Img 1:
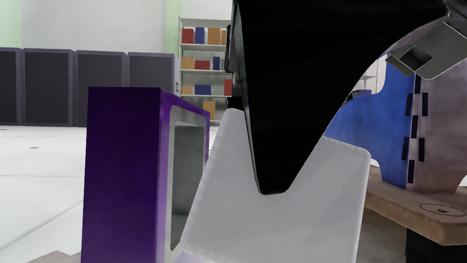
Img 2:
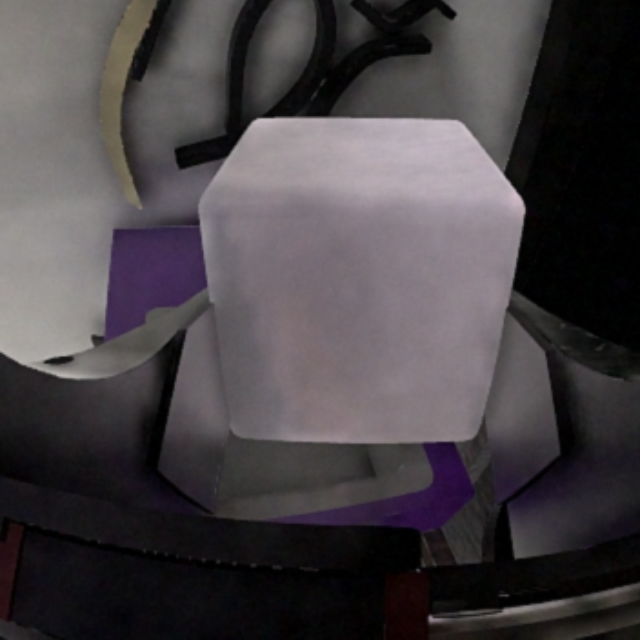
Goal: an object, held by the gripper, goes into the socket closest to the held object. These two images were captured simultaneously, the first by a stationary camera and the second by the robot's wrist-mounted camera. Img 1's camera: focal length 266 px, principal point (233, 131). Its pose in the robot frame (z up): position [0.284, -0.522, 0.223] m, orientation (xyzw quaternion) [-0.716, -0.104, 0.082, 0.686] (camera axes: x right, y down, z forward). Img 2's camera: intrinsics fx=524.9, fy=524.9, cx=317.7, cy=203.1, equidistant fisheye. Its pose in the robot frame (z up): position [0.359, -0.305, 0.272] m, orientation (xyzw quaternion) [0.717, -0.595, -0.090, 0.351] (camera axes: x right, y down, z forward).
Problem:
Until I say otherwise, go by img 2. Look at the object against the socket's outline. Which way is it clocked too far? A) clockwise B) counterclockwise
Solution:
A
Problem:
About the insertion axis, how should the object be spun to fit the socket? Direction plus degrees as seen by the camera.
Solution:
CCW 17°
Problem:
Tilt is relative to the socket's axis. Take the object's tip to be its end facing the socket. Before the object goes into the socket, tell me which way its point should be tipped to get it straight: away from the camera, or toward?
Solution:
Away
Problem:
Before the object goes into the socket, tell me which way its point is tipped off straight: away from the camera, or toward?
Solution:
Toward
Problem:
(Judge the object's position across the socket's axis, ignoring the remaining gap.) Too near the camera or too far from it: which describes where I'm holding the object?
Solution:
Too far from it.
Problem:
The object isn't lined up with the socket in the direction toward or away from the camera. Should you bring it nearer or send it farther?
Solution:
Nearer
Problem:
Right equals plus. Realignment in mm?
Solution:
-22.8 mm
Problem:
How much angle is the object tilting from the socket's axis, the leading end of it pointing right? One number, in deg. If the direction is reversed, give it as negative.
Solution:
11
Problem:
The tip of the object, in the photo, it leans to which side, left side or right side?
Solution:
right
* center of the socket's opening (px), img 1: (190, 177)
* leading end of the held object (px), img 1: (205, 179)
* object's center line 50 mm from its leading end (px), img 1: (290, 207)
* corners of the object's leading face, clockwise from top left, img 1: (225, 105), (222, 141), (191, 234), (176, 247)
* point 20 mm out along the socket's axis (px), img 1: (220, 178)
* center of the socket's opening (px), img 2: (276, 395)
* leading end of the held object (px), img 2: (354, 369)
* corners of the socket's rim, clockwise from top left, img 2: (166, 323), (350, 309), (407, 470), (178, 503)
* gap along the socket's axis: 15.2 mm
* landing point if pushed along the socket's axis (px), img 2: (346, 393)
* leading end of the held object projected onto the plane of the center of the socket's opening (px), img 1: (179, 178)
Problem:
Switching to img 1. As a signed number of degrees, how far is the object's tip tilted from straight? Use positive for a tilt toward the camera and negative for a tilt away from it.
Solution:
+7°
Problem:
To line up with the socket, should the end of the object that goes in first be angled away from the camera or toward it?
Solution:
away
